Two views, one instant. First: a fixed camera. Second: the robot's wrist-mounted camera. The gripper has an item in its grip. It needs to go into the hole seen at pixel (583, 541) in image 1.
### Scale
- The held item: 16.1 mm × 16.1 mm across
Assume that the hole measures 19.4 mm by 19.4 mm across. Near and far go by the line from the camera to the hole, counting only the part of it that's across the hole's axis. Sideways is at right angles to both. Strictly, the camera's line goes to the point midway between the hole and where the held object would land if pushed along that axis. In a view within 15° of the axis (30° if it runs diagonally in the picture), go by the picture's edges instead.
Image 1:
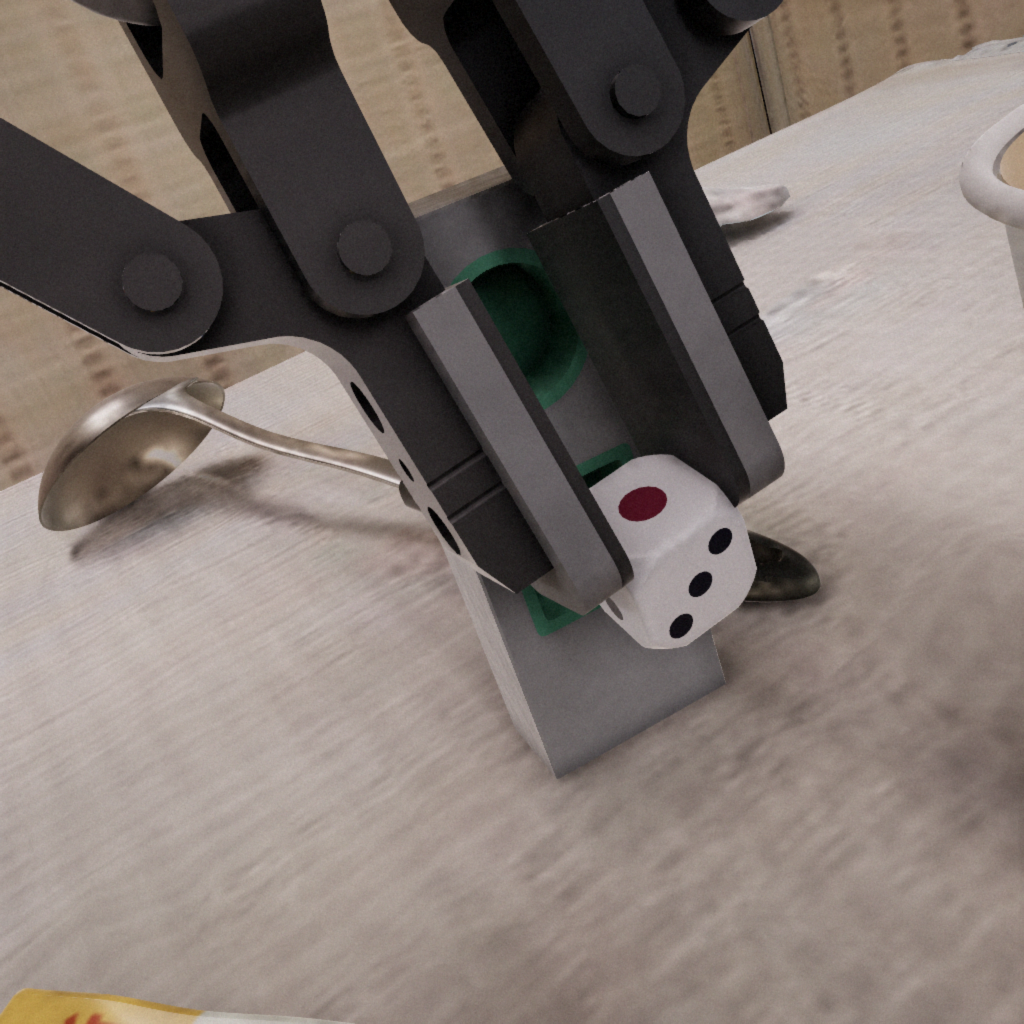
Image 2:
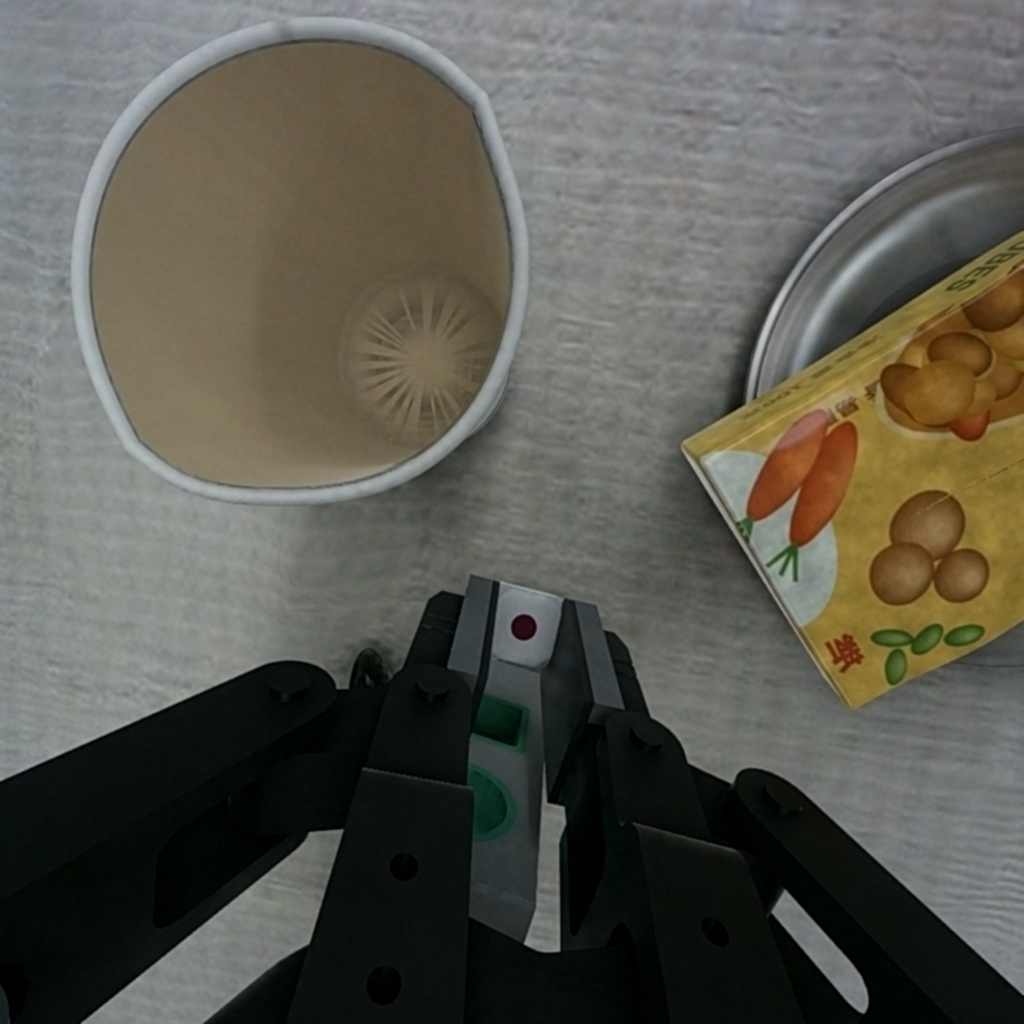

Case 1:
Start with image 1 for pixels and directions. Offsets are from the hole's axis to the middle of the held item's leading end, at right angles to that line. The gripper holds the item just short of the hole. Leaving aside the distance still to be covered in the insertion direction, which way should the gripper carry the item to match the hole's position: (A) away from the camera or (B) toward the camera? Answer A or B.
A
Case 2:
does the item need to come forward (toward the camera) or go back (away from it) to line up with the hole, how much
back, 10.7 mm
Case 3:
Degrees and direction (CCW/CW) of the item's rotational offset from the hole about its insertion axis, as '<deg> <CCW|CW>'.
8 CCW
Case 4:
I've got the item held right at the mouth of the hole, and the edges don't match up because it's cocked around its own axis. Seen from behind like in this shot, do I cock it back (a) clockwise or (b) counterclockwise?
a
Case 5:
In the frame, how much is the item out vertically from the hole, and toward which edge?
5.1 mm, toward the top edge
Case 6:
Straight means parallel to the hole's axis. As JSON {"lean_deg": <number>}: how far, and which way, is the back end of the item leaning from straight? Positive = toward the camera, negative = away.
{"lean_deg": -13}
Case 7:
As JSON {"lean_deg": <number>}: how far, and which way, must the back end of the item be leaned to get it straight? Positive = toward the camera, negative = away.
{"lean_deg": 13}
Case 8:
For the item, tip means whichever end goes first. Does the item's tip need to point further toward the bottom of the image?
Yes
